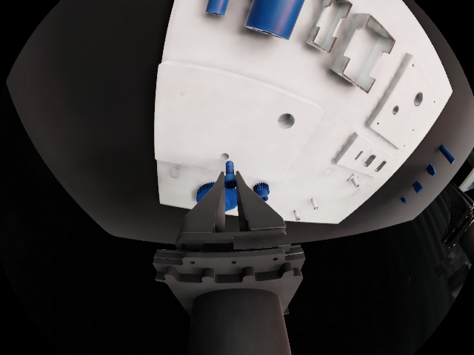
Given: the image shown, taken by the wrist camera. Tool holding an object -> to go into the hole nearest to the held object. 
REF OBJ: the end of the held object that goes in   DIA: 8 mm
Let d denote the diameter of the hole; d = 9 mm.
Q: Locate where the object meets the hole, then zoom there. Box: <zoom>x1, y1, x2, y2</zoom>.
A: <zoom>180, 120, 280, 220</zoom>
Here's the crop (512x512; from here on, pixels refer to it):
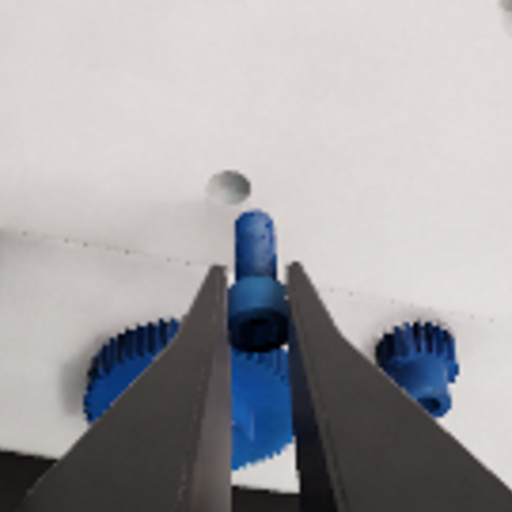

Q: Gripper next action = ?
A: Move the object 5 mm left and 1 mm closer to the camera. Then push it straight in.
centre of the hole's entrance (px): (228, 188)
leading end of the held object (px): (254, 225)
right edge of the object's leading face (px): (275, 225)
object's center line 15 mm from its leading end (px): (256, 279)
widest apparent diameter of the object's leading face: 41 px
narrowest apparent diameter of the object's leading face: 30 px
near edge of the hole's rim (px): (228, 171)
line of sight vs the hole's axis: 40.2 deg
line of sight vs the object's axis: 41.9 deg
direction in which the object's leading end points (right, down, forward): [-0.05, -0.72, 0.69]
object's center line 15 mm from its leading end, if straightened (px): (254, 279)
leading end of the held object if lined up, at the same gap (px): (227, 219)
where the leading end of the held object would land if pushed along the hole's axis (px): (254, 194)
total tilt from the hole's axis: 1.8 deg
